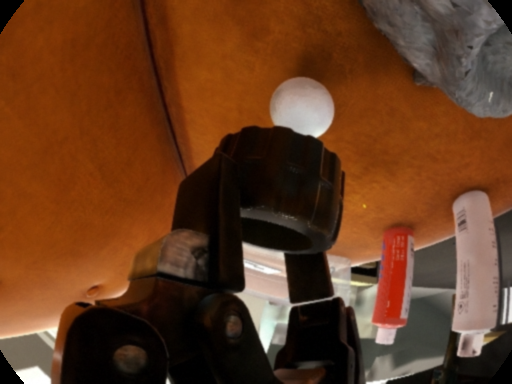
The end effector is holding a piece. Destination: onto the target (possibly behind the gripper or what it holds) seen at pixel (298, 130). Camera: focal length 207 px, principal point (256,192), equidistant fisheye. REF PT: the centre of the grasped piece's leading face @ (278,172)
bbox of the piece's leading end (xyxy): [215, 123, 345, 202]
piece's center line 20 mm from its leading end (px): (269,210)
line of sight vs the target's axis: 45°
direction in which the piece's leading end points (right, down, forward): [0.24, -0.87, 0.44]
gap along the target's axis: 25.4 mm
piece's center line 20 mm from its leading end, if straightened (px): (269,210)
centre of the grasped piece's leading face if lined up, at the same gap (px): (291,169)
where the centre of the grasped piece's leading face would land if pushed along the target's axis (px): (287,133)
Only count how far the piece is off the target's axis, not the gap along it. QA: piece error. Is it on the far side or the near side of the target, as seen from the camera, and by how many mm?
Far side, 4.2 mm
